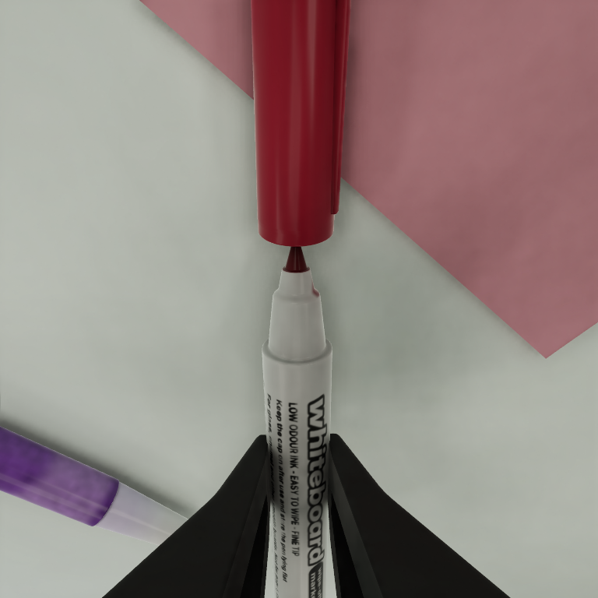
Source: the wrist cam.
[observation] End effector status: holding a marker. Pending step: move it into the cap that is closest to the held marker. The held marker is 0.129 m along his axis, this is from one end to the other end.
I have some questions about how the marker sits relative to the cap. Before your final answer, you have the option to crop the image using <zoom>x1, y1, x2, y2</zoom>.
<zoom>200, 190, 370, 360</zoom>
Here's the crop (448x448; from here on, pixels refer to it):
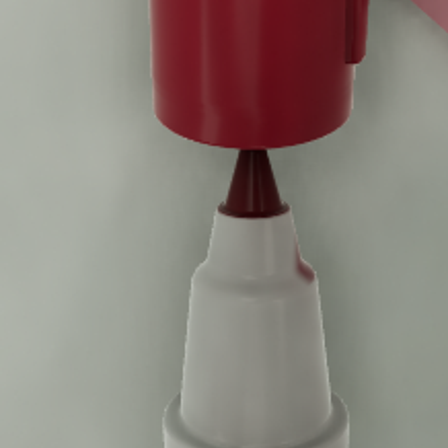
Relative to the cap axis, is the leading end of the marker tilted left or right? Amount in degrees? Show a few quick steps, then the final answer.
Leading end at [252, 133]
20 mm back along its center line: [255, 360]
If it were straight, that would be at [252, 338]
The difference has a component of 2.6 px right
At about 11.37 px/mm, that's 2.6 / 11.37 = 0.2 mm
Its rear end leans asin(0.2 / 20) = 1° that way, so its leading end points left
Answer: Left, 1 degree
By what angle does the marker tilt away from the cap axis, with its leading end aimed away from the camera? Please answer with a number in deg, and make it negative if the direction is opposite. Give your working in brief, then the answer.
Leading end at [252, 133]
20 mm back along its center line: [255, 360]
If it were straight, that would be at [252, 338]
The difference has a component of 25.6 px towards the camera
At about 6.75 px/mm, that's 25.6 / 6.75 = 3.8 mm
Its rear end leans asin(3.8 / 20) = 11° that way, so its leading end points away from the camera
Answer: 11
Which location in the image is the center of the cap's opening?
[252, 107]
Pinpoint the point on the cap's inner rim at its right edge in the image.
[341, 107]
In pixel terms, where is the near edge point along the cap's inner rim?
[252, 145]
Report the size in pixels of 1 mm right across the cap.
12.8
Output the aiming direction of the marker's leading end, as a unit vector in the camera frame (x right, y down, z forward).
[-0.01, -0.93, -0.38]
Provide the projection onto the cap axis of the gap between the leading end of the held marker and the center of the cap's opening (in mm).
2.2 mm
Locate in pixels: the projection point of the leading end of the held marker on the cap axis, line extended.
[252, 133]
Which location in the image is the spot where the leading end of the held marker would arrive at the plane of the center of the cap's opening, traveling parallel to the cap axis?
[252, 107]
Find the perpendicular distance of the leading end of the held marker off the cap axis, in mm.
0.0 mm
